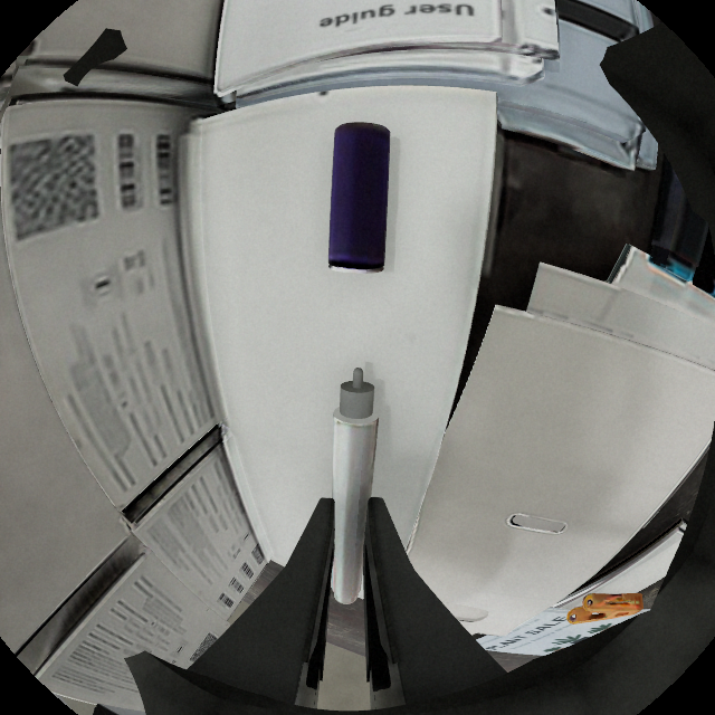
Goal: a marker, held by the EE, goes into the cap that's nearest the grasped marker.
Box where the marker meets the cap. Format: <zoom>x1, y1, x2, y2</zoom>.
<zoom>210, 140, 540, 470</zoom>
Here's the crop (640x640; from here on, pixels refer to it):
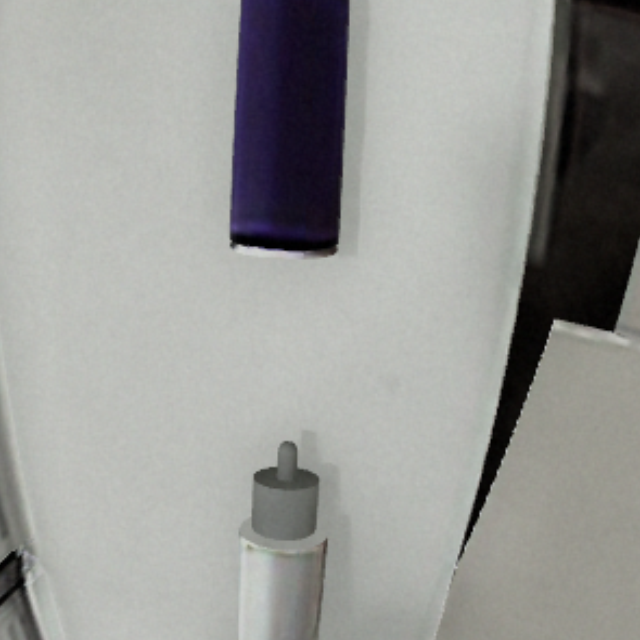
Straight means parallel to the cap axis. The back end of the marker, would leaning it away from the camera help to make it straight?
Yes
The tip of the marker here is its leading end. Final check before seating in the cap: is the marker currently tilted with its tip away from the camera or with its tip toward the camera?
It is tilted with its tip 13.1° away from the camera.
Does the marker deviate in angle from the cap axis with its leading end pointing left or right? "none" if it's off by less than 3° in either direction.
none
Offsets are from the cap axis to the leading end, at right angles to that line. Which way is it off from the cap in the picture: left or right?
Right
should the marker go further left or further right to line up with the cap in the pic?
further left
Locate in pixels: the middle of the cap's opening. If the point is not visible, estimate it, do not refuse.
(283, 247)
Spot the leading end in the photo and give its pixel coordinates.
(288, 441)
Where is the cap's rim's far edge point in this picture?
(284, 238)
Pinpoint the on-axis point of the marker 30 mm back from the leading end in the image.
(278, 625)
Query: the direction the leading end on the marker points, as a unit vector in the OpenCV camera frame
[0.05, -0.96, -0.26]
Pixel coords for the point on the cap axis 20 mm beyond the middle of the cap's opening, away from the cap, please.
(277, 397)
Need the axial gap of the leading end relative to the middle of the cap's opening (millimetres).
26.5 mm
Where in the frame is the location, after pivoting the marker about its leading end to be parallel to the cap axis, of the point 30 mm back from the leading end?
(279, 598)
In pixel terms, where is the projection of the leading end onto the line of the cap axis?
(275, 439)
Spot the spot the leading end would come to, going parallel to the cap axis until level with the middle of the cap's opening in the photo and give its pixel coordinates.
(298, 248)
